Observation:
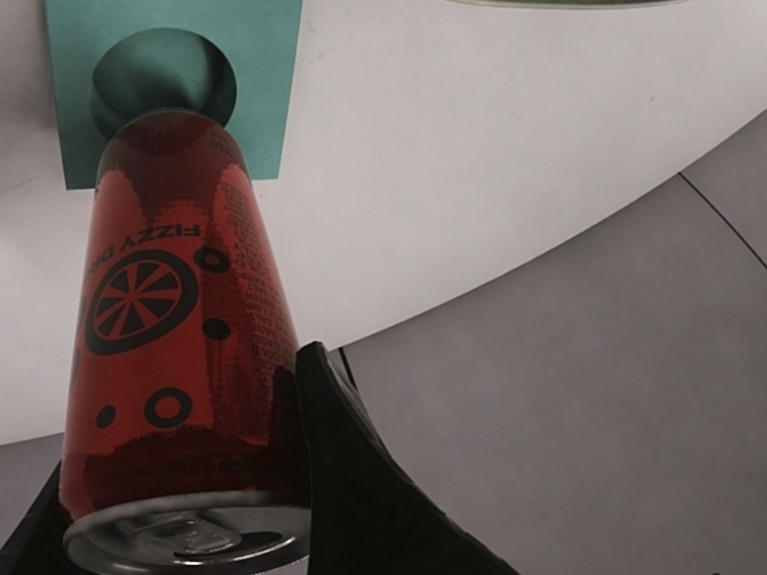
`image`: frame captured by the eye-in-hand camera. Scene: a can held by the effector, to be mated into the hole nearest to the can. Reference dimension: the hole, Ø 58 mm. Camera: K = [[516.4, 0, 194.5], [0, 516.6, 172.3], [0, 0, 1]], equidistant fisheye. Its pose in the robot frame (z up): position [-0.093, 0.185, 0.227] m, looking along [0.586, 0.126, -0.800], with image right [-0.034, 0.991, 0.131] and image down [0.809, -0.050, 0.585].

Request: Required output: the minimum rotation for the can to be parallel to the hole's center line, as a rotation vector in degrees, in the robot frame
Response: [-3, 5, 0]
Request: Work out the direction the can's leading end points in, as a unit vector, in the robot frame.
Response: [0.08, 0.06, -0.99]
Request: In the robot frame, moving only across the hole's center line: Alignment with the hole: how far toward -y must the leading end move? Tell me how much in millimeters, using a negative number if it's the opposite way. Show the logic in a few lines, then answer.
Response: Move to the right ≈ 1.3 mm, along [-0.14, 0.99, 0.00]
Move away from the viewer ≈ -25.7 mm, along [0.99, 0.14, 0.00]
y: 1.3 × 0.99 + -25.7 × 0.14 = -2.3 mm
Final answer: 2.3
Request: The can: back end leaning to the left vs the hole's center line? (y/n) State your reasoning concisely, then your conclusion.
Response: Leading end at (171, 167)
50 mm back along its center line: (177, 247)
If it were straight, that would be at (186, 256)
The difference has a component of 7.0 px to the left
At about 3.13 px/mm, that's 7.0 / 3.13 = 2.2 mm
Its back end leans asin(2.2 / 50) = 3° that way, so its leading end points to the right
Final answer: Yes
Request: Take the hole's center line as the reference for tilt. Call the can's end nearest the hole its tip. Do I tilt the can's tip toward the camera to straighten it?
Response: Yes.
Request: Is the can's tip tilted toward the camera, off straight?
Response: No.
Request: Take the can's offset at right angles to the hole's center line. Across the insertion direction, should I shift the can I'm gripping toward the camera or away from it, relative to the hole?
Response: I should shift it toward the camera.
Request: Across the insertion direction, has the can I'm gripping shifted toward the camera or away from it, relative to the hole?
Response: It has shifted away from the camera.
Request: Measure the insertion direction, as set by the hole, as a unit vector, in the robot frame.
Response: [0.00, 0.00, -1.00]
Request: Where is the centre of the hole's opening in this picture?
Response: (163, 97)
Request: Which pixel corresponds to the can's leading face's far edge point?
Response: (180, 220)
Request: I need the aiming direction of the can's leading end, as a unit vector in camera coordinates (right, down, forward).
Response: [-0.08, -0.52, 0.85]
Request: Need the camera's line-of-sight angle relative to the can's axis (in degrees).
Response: 31°
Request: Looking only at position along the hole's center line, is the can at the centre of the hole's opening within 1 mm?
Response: No
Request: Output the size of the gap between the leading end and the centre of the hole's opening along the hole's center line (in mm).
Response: 10.5 mm
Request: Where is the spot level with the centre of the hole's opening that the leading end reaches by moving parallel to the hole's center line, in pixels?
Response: (169, 152)
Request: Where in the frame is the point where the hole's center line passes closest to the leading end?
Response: (165, 110)
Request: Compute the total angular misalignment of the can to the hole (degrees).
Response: 6°
